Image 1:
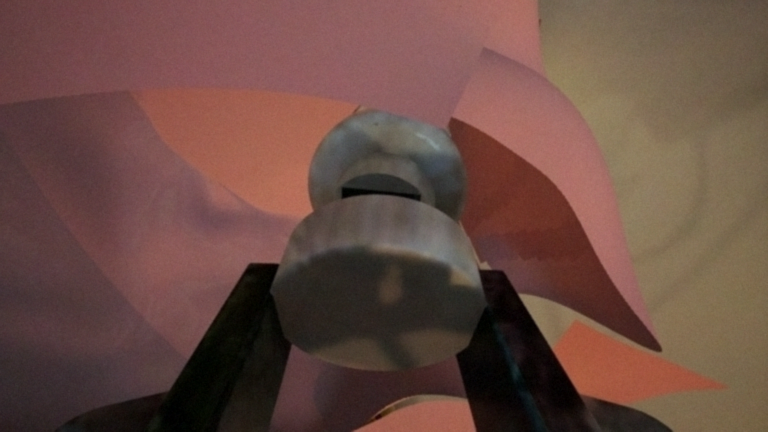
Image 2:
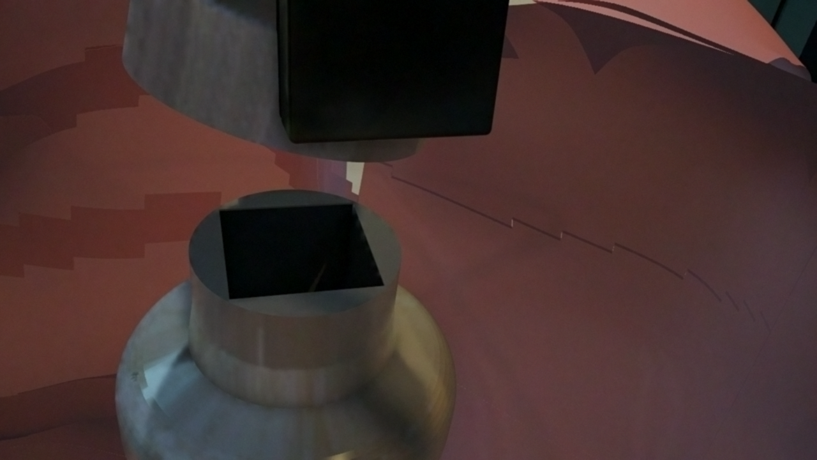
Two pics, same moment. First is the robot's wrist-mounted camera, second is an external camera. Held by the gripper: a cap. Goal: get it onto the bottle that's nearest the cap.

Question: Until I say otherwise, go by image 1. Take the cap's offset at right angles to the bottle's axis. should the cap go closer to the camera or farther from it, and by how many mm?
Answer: farther from the camera, 2 mm

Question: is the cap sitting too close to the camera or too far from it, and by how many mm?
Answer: too close to the camera, 2 mm

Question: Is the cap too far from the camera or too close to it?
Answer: Too close to the camera, by 2 mm.

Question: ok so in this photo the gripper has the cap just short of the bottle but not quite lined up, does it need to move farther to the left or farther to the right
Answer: farther to the left

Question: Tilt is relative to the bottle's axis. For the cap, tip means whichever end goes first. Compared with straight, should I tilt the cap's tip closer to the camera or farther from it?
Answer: Farther from the camera.

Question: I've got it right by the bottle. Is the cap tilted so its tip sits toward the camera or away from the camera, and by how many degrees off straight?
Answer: Tip toward the camera, 13°

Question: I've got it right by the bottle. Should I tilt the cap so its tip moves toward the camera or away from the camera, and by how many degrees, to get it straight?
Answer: Tip away from the camera, 13°

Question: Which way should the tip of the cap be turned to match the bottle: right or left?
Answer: Right

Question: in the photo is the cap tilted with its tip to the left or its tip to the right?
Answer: left
